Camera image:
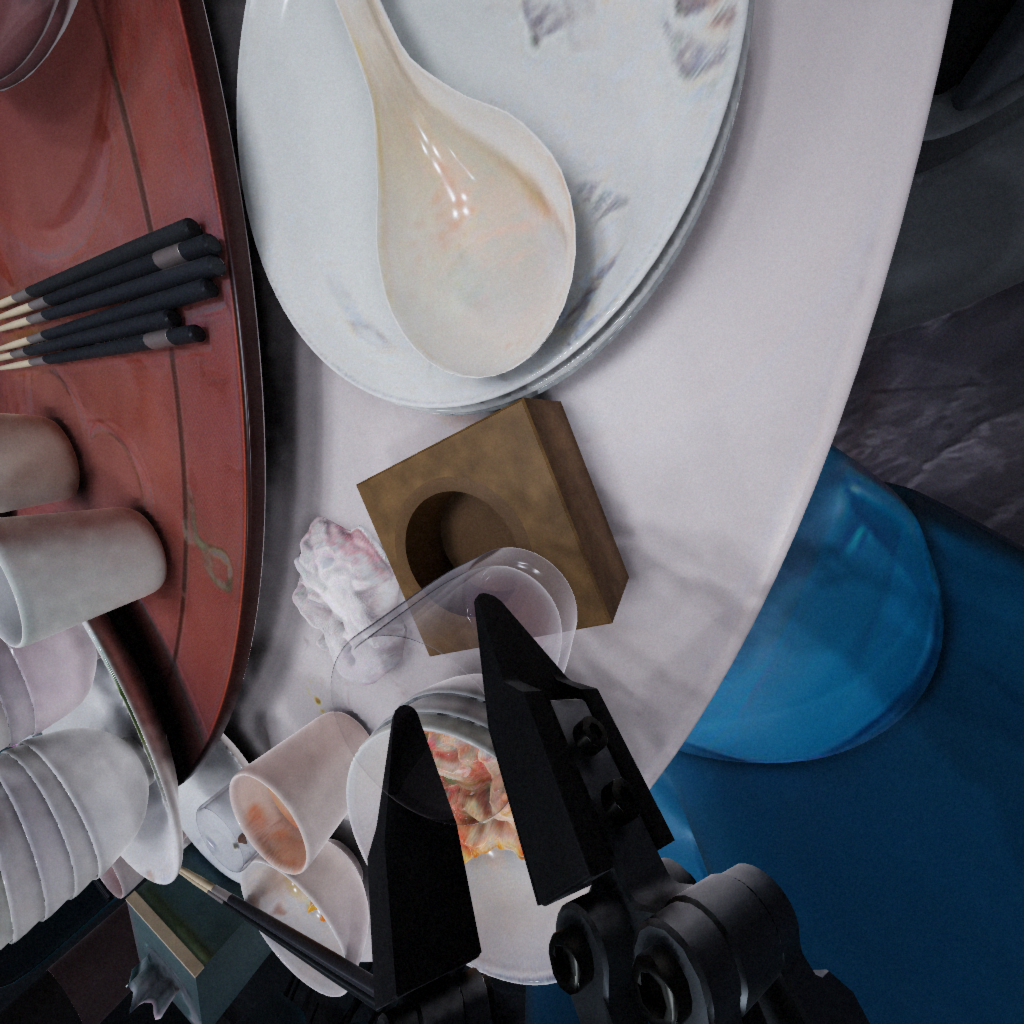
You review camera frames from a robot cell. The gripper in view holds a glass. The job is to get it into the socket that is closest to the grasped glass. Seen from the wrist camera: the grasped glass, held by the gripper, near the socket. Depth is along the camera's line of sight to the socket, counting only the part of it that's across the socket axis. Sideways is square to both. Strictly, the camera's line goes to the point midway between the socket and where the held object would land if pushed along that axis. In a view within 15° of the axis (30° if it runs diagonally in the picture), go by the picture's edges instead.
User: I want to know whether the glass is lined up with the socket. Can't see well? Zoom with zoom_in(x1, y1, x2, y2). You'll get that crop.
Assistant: zoom_in(320, 380, 720, 780)
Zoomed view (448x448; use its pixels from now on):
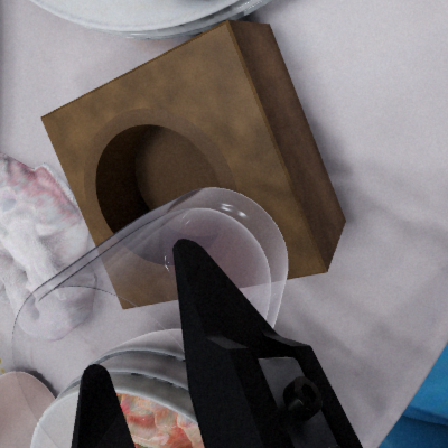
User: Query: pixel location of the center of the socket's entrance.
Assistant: [155, 197]
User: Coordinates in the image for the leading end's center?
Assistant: [221, 251]
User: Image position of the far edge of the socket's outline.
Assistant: [114, 234]
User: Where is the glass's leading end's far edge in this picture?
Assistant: [178, 282]
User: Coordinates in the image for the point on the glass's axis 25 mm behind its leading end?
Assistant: [192, 287]
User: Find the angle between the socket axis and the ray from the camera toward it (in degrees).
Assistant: 37.5
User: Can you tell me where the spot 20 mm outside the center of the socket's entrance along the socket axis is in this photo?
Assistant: [123, 216]
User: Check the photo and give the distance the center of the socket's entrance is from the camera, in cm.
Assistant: 16.6 cm
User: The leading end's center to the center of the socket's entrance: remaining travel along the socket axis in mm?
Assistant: 0.7 mm
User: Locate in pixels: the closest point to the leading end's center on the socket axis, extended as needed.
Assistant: [154, 197]
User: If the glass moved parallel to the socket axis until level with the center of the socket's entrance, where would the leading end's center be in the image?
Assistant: [222, 250]
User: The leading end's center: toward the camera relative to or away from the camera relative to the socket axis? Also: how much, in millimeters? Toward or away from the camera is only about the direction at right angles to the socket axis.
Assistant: 8.8 mm toward
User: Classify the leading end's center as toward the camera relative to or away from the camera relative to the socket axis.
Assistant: toward
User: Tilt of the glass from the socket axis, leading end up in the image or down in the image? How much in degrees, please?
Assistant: 1.4 degrees up
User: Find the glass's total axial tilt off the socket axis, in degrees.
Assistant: 1.6
